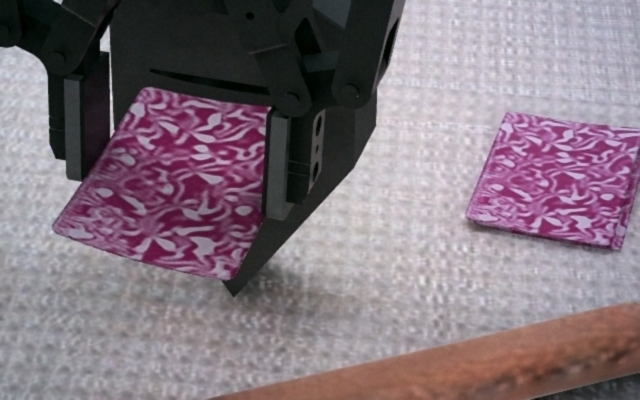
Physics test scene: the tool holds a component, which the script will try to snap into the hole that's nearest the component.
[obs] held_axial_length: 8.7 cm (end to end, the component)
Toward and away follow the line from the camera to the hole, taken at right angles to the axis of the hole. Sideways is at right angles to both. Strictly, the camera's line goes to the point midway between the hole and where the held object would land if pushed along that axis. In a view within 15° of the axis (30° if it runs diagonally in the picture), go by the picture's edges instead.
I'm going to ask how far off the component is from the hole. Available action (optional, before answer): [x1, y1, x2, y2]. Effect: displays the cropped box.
[120, 0, 480, 360]
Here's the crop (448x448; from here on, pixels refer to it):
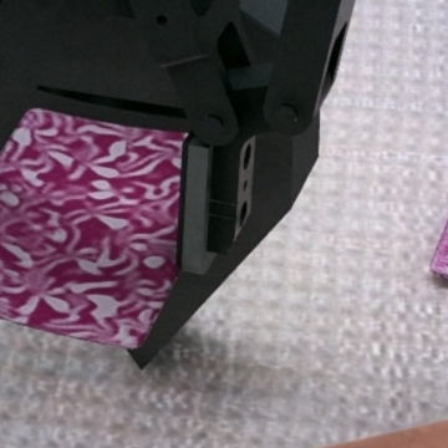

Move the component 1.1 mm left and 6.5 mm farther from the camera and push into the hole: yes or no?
No. Tilt the component's back end 3.3 degrees left and 4.7 degrees closer to the camera, pivoting on its leading end. Then make that move, and guide it straight in.
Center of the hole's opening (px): [138, 106]
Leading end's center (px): [132, 123]
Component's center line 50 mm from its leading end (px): [73, 234]
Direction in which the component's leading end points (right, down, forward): [0.26, -0.59, 0.76]
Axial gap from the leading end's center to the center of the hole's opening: 17.8 mm
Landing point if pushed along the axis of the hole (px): [152, 92]
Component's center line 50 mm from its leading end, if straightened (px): [70, 218]
